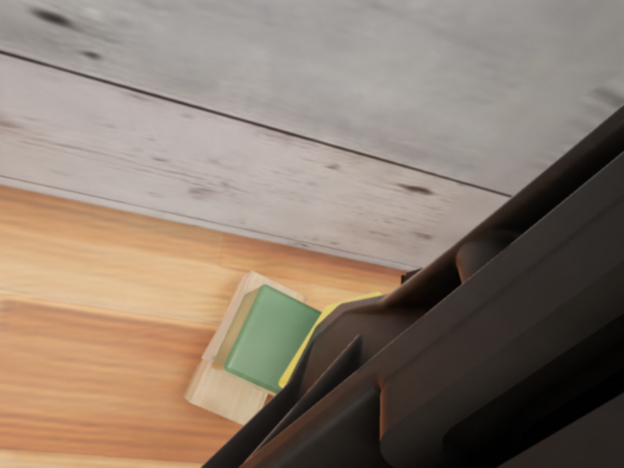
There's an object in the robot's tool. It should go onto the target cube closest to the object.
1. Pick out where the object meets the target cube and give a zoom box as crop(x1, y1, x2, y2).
crop(180, 178, 470, 468)
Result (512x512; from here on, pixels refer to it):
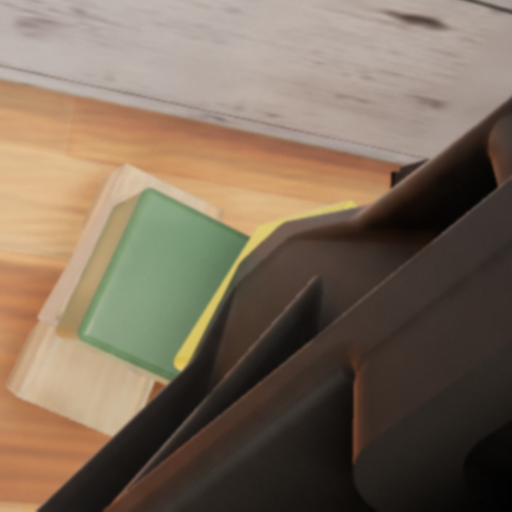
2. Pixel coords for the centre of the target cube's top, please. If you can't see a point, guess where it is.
(183, 292)
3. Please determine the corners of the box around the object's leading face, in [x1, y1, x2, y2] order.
[169, 221, 375, 463]
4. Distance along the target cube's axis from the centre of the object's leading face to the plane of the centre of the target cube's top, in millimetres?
10.5 mm
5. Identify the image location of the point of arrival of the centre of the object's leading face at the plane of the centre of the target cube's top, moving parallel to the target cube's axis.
(256, 336)
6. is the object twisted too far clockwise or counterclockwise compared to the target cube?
clockwise
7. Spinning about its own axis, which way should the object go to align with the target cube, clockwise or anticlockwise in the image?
It should go anticlockwise.
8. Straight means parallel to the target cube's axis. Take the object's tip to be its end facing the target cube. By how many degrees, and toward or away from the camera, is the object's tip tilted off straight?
5.6 degrees, toward the camera.
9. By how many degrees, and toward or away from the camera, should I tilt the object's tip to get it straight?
5.6 degrees, away from the camera.
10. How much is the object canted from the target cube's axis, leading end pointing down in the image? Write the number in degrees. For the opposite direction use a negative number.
2.5
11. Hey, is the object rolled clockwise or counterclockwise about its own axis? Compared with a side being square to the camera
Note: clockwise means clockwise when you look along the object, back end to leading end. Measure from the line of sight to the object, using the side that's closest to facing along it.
Clockwise
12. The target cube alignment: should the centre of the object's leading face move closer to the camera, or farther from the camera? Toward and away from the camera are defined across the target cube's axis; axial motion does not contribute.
Closer
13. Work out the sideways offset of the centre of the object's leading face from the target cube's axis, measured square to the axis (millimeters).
16.2
